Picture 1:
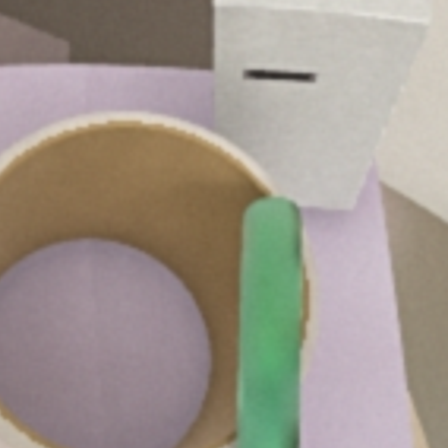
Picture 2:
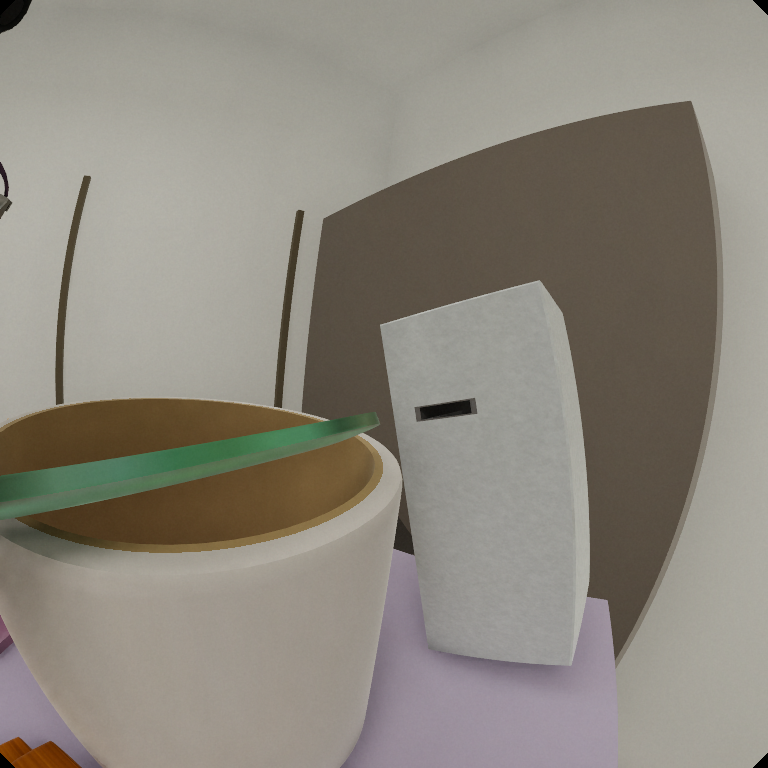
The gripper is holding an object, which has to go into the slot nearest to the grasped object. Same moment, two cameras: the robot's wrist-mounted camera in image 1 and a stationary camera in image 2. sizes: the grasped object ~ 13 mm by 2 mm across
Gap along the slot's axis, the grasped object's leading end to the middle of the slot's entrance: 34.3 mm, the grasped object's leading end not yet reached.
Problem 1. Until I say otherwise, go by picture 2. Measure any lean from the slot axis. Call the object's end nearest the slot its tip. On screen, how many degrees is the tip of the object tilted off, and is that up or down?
2°, up

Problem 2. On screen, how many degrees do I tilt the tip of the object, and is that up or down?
2°, down

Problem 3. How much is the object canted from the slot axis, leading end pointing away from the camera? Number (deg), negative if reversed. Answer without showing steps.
0

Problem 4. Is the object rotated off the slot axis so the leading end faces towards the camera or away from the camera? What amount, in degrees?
0 degrees

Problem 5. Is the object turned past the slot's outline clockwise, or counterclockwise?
counterclockwise

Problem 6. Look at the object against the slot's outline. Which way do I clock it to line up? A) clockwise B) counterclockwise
A
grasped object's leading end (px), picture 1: x=273, y=198
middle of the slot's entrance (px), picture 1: x=280, y=75
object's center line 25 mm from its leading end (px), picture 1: x=270, y=304
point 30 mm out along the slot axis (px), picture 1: x=275, y=182
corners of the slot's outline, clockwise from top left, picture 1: x=250, y=70, x=310, y=74, x=309, y=81, x=249, y=77
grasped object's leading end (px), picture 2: x=362, y=426
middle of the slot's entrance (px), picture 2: x=444, y=410
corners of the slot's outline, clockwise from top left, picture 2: x=419, y=407, x=469, y=400, x=471, y=413, x=421, y=419
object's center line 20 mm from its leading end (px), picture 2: x=275, y=447
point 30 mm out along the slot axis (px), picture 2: x=377, y=424
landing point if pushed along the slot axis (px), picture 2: x=443, y=410
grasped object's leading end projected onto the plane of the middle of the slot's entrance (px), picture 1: x=278, y=75
